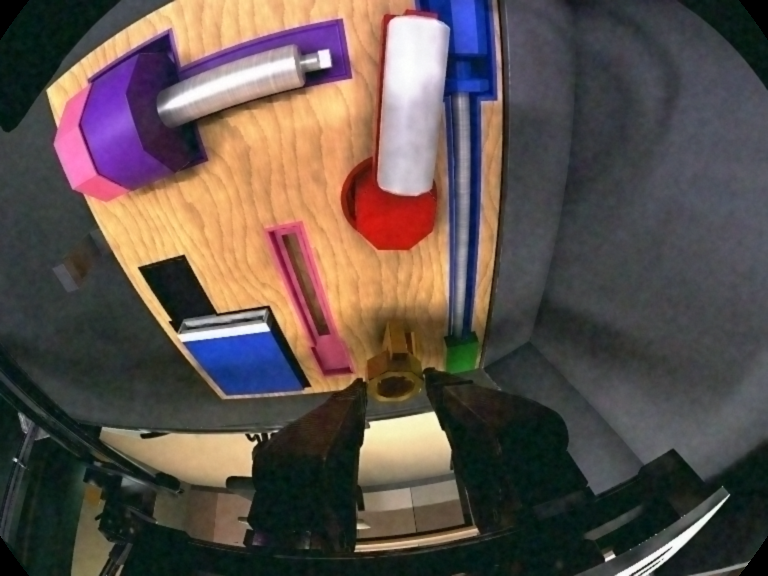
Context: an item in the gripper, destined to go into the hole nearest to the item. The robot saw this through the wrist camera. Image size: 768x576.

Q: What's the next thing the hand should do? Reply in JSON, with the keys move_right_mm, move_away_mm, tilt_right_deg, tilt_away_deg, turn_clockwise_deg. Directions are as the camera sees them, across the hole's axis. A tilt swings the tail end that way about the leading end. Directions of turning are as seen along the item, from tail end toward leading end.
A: {"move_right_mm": 9.0, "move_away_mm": 15.4, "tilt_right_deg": 1, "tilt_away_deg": 1, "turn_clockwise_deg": -15}
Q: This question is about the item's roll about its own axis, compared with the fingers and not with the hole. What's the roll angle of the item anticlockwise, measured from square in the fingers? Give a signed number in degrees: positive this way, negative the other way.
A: -12
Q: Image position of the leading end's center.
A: x=389, y=342
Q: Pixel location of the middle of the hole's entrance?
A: x=408, y=356
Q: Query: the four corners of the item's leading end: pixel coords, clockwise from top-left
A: x=388, y=318, x=402, y=318, x=390, y=363, x=378, y=363
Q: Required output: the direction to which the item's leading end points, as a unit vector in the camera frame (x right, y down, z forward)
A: [-0.08, -0.63, 0.78]
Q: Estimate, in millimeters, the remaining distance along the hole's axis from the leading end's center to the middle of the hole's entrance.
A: 1 mm
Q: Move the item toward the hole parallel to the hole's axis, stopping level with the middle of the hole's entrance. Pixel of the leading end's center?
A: x=389, y=341
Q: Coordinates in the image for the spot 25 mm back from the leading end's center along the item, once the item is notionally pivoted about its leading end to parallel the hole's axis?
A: x=394, y=382
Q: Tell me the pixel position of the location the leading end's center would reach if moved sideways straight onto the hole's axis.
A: x=408, y=357
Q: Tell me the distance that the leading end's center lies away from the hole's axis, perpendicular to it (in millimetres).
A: 18 mm
